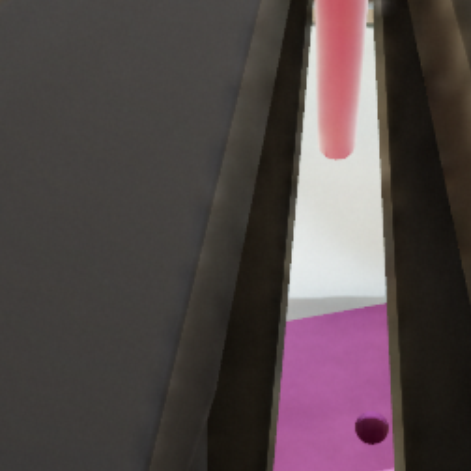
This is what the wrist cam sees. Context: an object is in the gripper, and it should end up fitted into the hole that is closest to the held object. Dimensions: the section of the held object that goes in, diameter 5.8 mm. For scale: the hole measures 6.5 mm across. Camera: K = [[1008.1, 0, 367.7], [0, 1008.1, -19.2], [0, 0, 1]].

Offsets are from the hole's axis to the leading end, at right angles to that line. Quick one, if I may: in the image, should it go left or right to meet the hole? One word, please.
right
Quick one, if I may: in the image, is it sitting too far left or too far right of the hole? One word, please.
left
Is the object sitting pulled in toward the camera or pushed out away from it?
Pushed out away from the camera, 1 mm.
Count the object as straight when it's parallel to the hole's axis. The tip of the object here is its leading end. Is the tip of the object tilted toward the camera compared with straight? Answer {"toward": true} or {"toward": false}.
{"toward": false}
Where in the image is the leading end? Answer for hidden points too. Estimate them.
[336, 144]
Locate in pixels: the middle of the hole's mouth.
[371, 427]
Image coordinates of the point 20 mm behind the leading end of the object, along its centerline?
[338, 77]
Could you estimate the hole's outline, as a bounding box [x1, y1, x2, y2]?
[355, 411, 388, 444]
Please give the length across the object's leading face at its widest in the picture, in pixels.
38
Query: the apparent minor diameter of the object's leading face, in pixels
35
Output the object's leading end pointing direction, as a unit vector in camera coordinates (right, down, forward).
[-0.04, 0.56, 0.83]
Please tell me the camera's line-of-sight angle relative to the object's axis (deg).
25
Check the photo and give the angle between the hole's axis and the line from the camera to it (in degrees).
27
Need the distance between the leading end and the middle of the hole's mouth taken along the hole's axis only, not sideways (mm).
76
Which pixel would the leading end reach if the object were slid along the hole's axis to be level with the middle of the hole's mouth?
[320, 415]
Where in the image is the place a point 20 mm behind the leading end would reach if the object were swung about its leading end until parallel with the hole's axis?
[342, 40]
